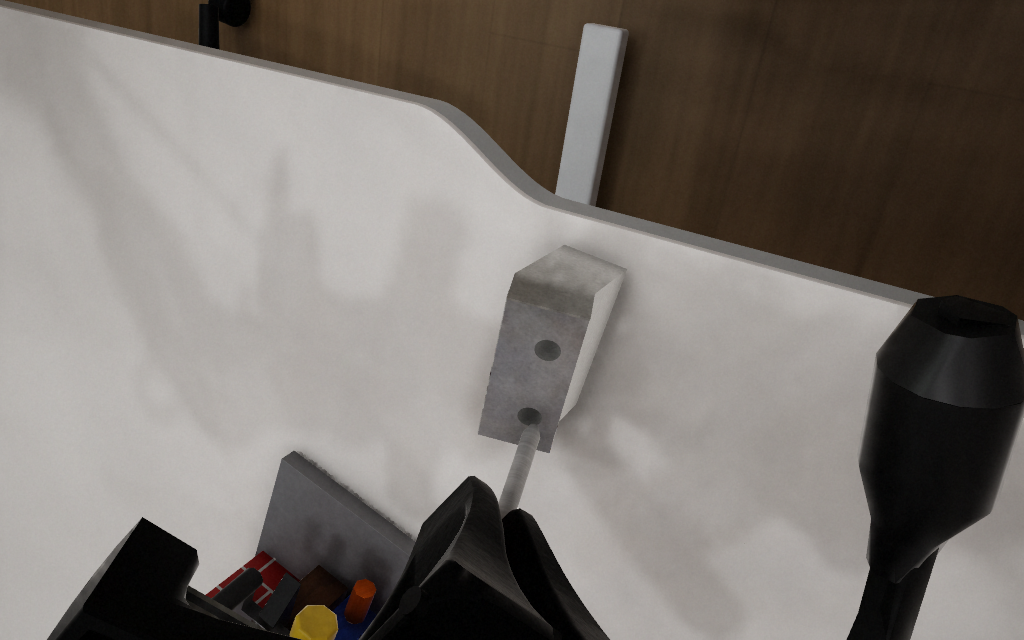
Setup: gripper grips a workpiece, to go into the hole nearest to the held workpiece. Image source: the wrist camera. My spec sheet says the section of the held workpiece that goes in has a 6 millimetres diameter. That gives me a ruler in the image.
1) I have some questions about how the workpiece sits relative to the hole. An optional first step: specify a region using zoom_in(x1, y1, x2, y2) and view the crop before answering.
zoom_in(480, 380, 590, 490)
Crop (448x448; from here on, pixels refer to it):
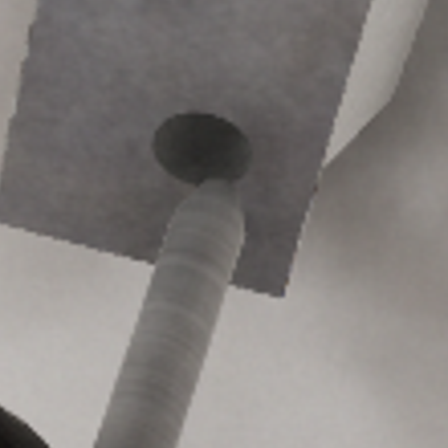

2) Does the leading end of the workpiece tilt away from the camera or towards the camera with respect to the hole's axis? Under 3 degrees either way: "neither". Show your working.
If it were straight, the workpiece would be seen about 45° from end-on
It's seen about 52° from end-on
Its rear end leans 52 - 45 = 7° away from the camera, so its leading end points towards the camera
So: Towards

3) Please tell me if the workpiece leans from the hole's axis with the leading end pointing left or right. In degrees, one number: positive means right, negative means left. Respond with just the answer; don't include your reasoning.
4
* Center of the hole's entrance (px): (202, 150)
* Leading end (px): (221, 187)
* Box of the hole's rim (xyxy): [152, 112, 252, 187]
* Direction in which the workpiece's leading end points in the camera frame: [0.27, -0.66, 0.70]
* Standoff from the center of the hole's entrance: 3.6 mm
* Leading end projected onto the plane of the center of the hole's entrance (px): (228, 157)
